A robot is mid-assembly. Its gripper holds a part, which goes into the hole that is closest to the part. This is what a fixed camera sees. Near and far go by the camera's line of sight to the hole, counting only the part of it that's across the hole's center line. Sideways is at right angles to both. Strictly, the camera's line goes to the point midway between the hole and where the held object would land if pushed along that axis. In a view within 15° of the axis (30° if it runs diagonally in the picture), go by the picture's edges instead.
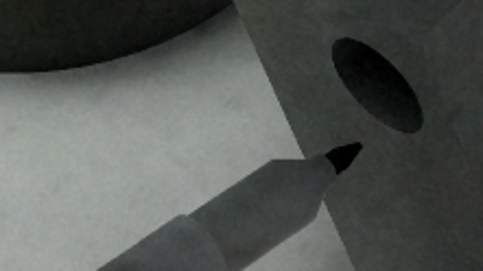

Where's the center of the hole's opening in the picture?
(376, 85)
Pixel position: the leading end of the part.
(361, 144)
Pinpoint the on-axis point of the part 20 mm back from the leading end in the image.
(256, 215)
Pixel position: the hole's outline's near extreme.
(395, 67)
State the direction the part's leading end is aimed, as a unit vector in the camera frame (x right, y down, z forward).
[0.75, -0.43, 0.50]
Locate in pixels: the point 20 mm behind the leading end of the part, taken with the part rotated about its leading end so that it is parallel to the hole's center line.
(265, 236)
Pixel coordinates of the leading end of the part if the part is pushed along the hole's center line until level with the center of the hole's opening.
(382, 124)
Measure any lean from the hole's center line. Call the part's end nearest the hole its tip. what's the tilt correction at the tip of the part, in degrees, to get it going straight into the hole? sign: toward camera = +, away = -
+6°
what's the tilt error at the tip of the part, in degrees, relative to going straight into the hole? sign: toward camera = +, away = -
-6°
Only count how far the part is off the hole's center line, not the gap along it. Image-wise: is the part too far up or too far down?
Too far down
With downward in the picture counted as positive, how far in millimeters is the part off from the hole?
+4.4 mm
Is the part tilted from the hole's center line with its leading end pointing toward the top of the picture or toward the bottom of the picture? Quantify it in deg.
9 degrees down
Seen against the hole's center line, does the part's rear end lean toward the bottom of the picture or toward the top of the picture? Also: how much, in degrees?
9 degrees up
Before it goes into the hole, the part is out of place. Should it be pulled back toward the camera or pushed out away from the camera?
Pulled back
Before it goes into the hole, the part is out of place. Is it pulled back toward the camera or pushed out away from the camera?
Pushed out
